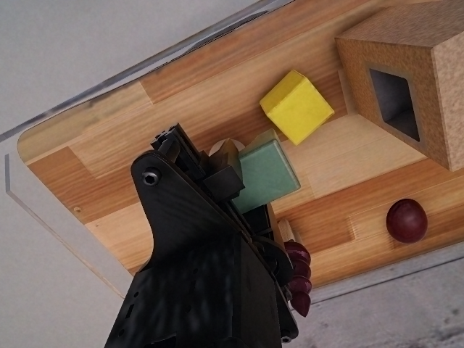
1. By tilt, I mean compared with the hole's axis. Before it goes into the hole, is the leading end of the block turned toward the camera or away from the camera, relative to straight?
toward
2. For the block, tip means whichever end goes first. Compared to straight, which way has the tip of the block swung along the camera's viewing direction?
Toward the camera
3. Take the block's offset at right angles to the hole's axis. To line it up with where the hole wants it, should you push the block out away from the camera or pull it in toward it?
Pull in
